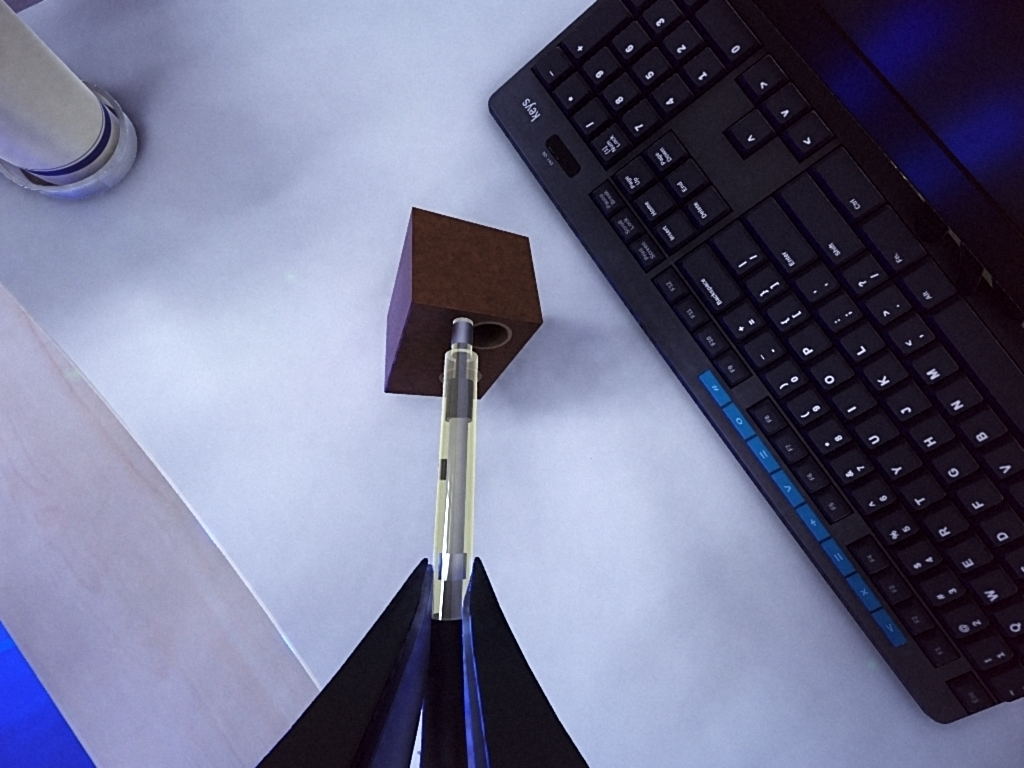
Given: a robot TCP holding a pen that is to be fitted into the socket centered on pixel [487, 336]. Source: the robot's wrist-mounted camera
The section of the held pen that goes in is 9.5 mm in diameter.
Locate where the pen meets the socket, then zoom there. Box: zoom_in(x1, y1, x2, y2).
zoom_in(370, 240, 530, 400)
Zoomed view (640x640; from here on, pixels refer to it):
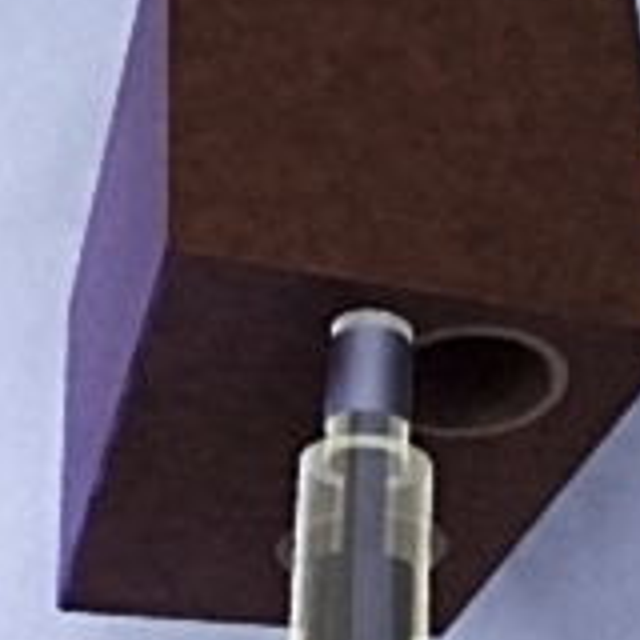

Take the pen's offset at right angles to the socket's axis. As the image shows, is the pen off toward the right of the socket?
No

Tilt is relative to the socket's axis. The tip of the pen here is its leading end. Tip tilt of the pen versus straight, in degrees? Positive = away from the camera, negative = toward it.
-5°

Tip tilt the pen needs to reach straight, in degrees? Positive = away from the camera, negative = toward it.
+5°

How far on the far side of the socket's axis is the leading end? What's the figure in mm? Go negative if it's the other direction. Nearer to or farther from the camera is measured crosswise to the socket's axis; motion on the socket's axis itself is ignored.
-11

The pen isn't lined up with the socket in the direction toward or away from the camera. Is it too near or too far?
Too near

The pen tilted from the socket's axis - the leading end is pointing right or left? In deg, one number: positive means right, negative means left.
6
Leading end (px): [371, 330]
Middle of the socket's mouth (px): [468, 384]
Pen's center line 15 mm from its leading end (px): [364, 509]
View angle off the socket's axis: 57°
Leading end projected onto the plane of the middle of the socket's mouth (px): [371, 315]
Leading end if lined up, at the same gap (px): [469, 398]
